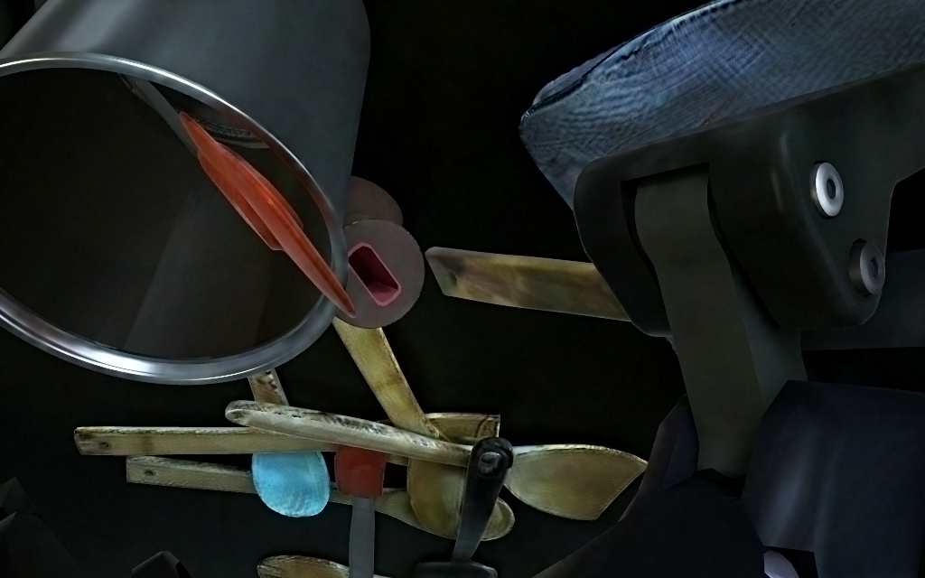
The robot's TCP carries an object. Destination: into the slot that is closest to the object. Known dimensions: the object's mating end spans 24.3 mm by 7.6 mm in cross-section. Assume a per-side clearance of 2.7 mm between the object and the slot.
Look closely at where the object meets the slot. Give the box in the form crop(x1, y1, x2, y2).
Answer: crop(300, 160, 540, 400)
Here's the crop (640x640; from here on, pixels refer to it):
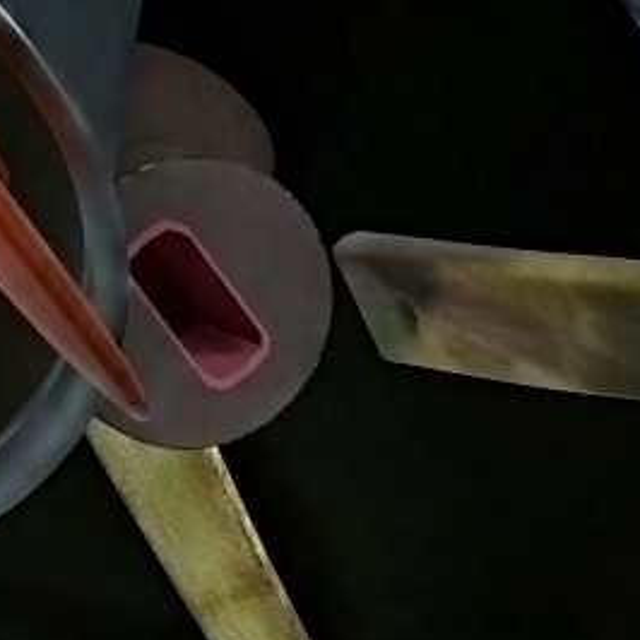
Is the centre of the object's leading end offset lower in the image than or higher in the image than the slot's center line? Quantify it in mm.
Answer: Higher, 11.7 mm
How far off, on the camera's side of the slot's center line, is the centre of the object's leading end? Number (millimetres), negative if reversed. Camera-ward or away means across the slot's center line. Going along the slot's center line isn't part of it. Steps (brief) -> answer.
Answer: Leading end at (369, 295), slot at (196, 304)
Gap along the axis ≈ 22.4 mm
Pushed straight in, it lands at (320, 280)
Its miss has a component of 109.1 px further from the camera
Scale that way ≈ 5.09 px/mm
Offset = 109.1 / 5.09 = 21.4 mm
Answer: -21.4
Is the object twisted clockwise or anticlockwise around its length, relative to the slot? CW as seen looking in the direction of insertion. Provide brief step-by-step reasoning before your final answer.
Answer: Across its leading end, its midline runs from (340, 236) to (396, 354)
Matched to the slot, that would run from (330, 243) to (406, 347)
So it's rolled about 11° clockwise
Answer: Clockwise
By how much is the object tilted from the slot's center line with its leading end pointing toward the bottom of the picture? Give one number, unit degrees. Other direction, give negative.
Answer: 5
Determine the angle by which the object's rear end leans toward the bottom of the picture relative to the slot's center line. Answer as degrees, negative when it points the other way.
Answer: -5
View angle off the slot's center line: 21 deg
